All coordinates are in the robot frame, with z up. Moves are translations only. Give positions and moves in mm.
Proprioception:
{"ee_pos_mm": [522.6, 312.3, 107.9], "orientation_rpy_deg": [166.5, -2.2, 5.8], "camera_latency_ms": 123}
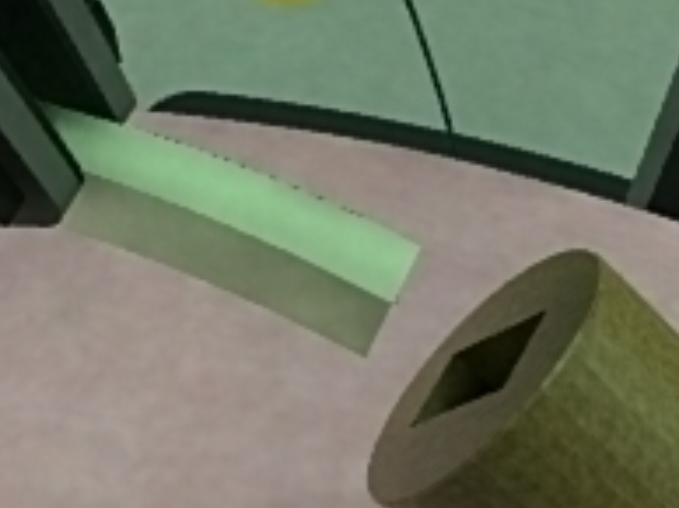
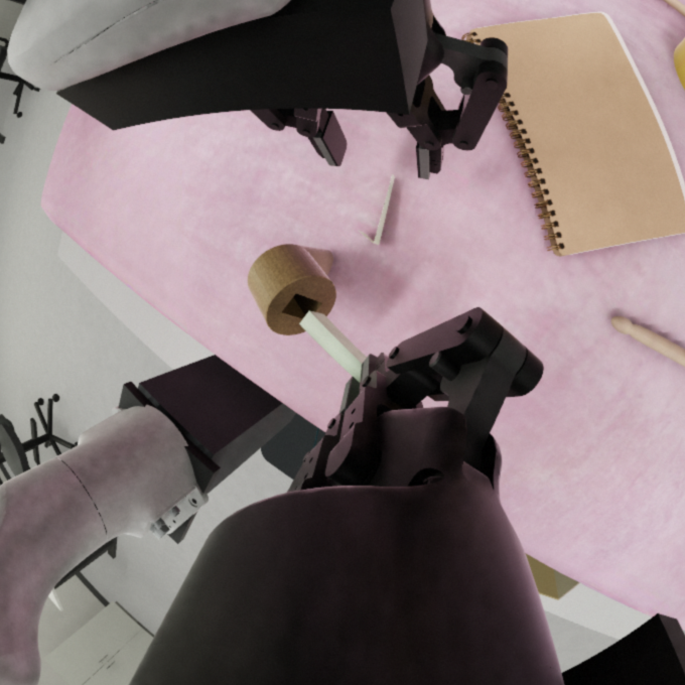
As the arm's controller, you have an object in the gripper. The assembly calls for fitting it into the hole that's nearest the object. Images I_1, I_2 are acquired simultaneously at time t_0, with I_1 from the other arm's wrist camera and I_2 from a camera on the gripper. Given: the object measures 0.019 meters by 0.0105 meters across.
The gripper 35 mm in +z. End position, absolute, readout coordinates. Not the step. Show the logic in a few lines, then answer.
Now at [522.6, 312.3, 107.9]
Move by [0.0, 0.0, 35.0]
x: 522.6 + 0.0 = 522.6
y: 312.3 + 0.0 = 312.3
z: 107.9 + 35.0 = 142.9
Final answer: [522.6, 312.3, 142.9]
